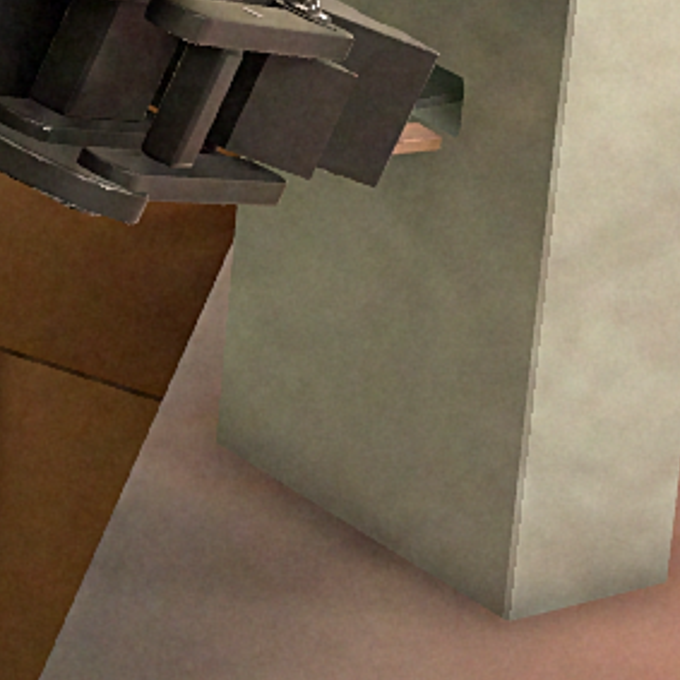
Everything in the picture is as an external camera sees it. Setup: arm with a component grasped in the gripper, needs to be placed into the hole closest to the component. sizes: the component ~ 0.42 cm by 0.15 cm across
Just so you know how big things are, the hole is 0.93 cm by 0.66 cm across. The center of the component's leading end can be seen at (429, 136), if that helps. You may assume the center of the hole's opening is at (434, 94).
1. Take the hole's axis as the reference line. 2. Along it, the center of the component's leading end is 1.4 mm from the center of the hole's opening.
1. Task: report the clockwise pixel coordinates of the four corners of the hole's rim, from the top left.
(409, 50), (465, 78), (459, 139), (403, 109)
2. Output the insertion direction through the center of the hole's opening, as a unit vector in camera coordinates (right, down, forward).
[0.78, -0.15, 0.61]
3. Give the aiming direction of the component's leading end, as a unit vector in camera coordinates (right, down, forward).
[0.77, -0.09, 0.63]
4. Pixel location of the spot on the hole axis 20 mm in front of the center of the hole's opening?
(278, 122)
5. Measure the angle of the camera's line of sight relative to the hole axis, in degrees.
53°
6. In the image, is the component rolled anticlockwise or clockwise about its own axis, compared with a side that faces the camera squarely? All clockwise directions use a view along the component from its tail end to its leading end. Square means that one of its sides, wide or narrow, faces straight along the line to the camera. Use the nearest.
clockwise
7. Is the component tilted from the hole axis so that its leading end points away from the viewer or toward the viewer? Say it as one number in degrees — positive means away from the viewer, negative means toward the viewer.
+2
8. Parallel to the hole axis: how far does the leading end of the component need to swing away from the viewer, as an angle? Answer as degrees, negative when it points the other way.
-2
